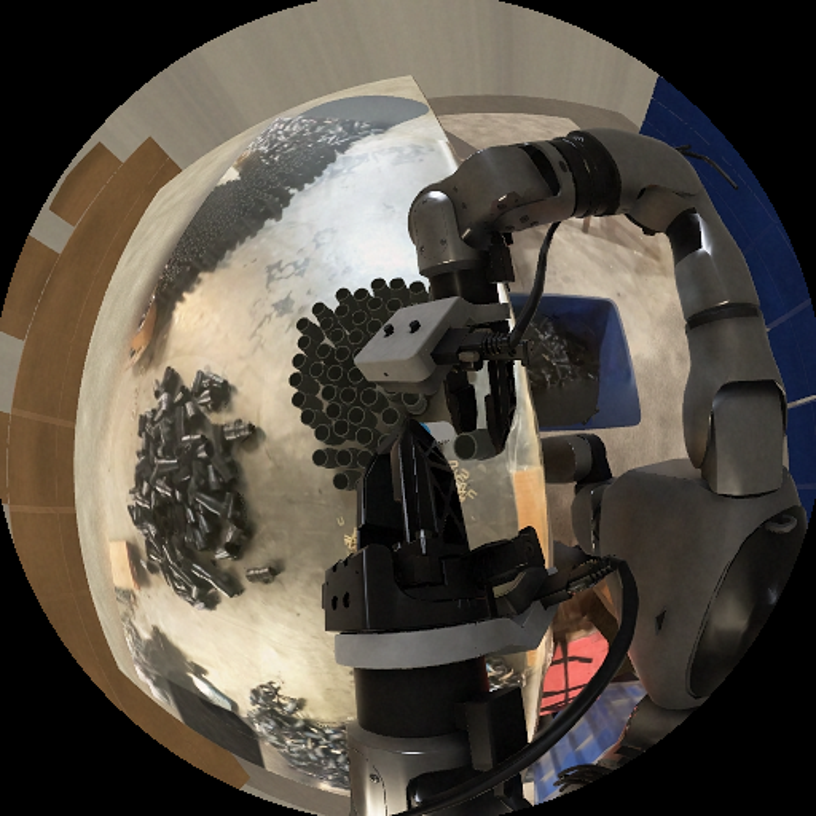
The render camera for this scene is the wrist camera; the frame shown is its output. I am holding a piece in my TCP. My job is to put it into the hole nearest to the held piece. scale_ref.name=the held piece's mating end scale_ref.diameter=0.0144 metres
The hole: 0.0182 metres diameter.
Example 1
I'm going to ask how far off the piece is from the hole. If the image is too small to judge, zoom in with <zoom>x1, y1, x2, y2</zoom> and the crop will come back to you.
<zoom>380, 370, 540, 530</zoom>
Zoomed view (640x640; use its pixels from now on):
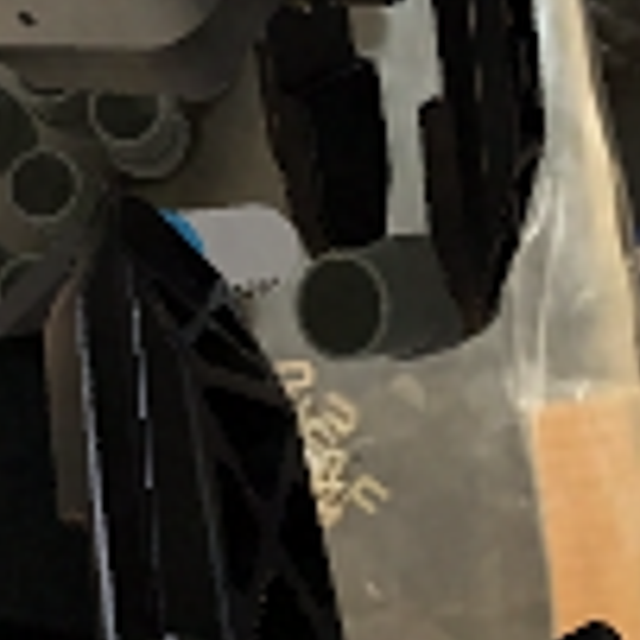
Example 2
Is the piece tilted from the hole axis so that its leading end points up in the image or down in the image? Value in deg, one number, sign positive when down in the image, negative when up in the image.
-2
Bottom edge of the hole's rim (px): x=344, y=356
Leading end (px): x=275, y=245
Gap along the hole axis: 18.7 mm
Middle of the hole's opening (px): x=338, y=306
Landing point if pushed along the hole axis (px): x=333, y=240
